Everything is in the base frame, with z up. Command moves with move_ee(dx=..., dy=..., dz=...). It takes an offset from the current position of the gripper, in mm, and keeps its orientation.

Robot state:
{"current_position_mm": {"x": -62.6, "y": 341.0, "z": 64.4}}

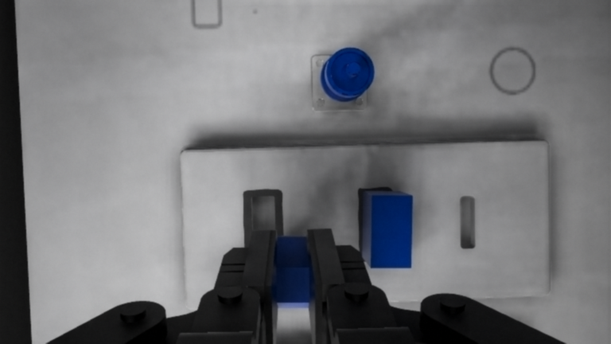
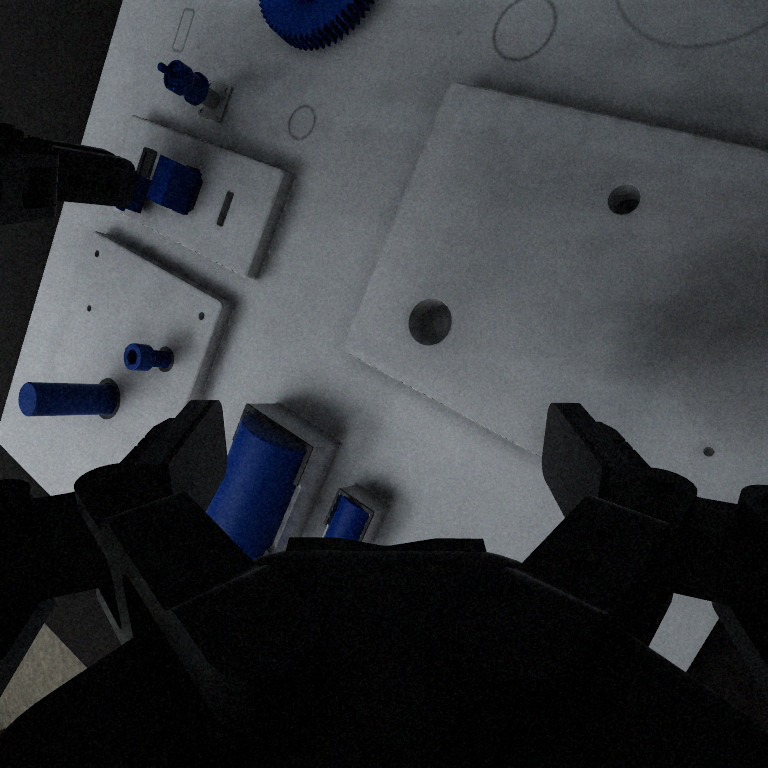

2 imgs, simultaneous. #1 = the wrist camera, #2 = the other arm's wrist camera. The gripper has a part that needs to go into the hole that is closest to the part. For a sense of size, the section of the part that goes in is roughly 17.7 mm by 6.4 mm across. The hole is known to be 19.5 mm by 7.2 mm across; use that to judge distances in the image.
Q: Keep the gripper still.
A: move_ee(dx=0.0, dy=0.0, dz=0.0)
